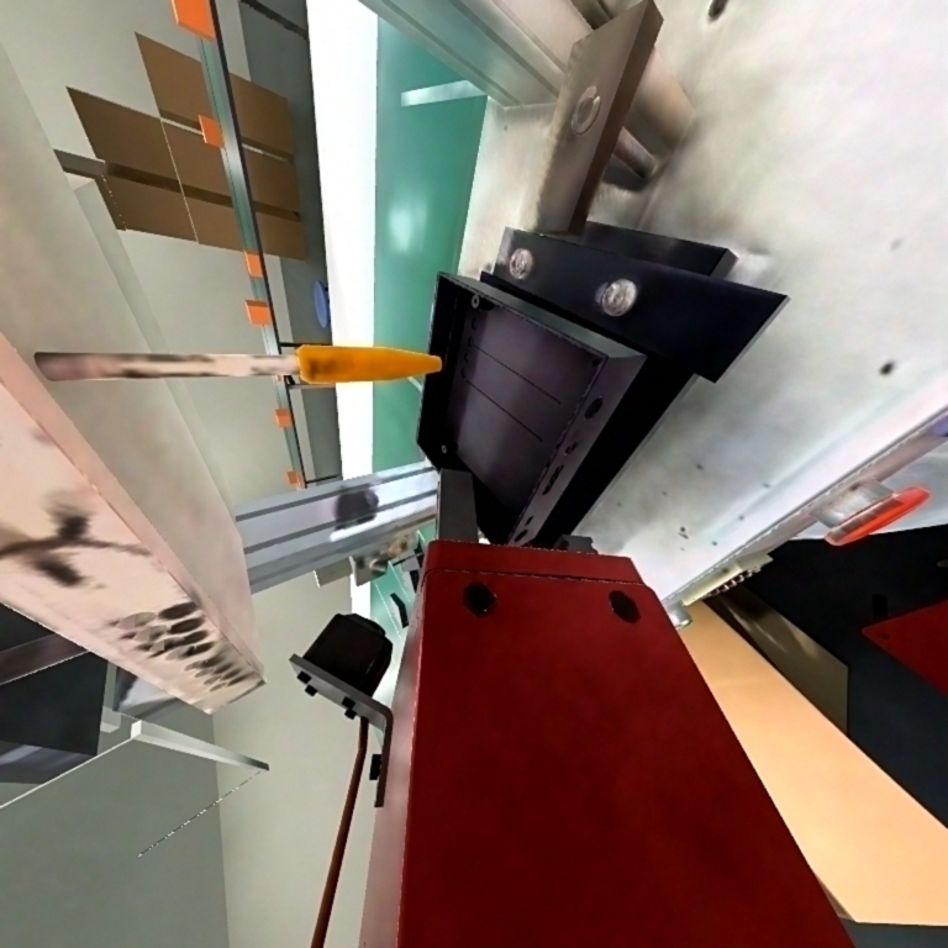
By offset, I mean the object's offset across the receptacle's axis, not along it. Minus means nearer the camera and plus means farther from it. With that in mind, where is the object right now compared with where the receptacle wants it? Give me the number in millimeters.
-6.6 mm
